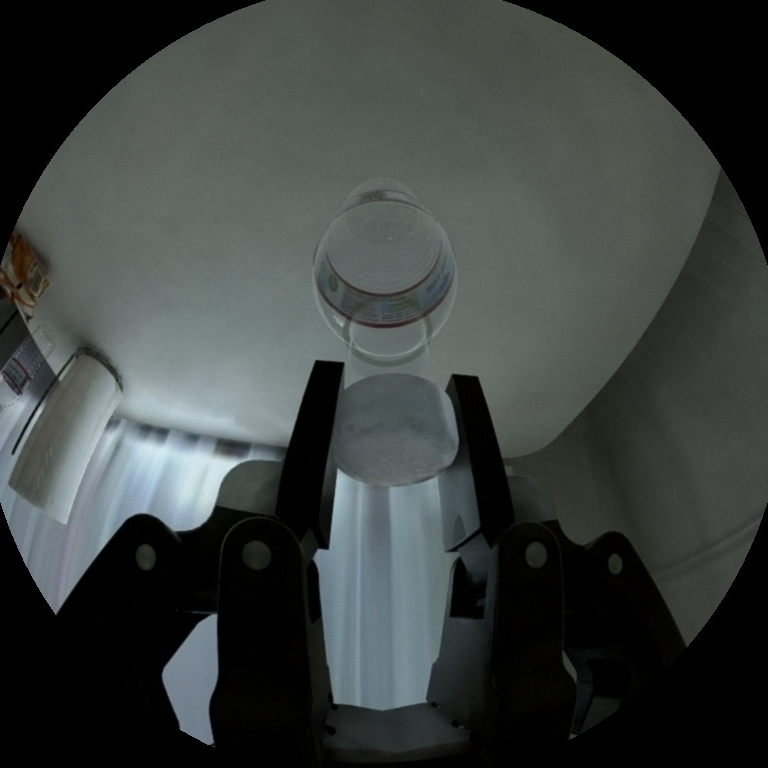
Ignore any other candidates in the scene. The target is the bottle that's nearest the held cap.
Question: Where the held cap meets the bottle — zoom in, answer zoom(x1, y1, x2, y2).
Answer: zoom(280, 290, 520, 530)
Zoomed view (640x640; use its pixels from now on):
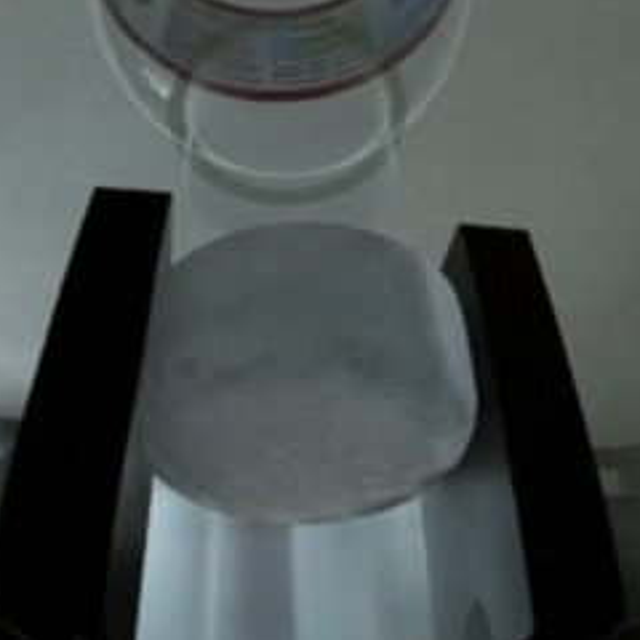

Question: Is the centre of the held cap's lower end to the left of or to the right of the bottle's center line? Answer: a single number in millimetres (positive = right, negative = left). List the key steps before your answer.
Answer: Leading end at [301, 341], bottle at [290, 175]
Gap along the axis ≈ 20.2 mm
Pushed straight on, it lands at [293, 186]
Its miss has a component of 3.1 px right
Scale that way ≈ 9.46 px/mm
Offset = 3.1 / 9.46 = 0.3 mm
So: 0.3

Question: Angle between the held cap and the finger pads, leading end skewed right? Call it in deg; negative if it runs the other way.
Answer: 0

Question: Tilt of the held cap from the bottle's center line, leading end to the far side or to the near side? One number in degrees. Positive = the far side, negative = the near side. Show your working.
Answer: If it were straight, the held cap would be seen about 54° from end-on
It's seen about 49° from end-on
Its back end leans 54 - 49 = 5° to the near side, so its leading end points to the far side
So: 5

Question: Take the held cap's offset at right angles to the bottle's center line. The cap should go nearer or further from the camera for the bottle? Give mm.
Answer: Nearer, 1.6 mm.

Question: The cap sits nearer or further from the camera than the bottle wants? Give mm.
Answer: Further, 1.6 mm.

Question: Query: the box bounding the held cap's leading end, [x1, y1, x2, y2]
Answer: [140, 217, 460, 431]

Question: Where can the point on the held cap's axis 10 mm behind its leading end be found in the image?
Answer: [303, 436]

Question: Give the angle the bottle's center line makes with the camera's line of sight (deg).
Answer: 41°

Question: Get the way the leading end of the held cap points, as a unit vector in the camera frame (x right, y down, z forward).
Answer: [0.00, -0.67, 0.74]

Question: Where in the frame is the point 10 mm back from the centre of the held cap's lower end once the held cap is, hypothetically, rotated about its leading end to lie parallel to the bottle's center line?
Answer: [305, 442]
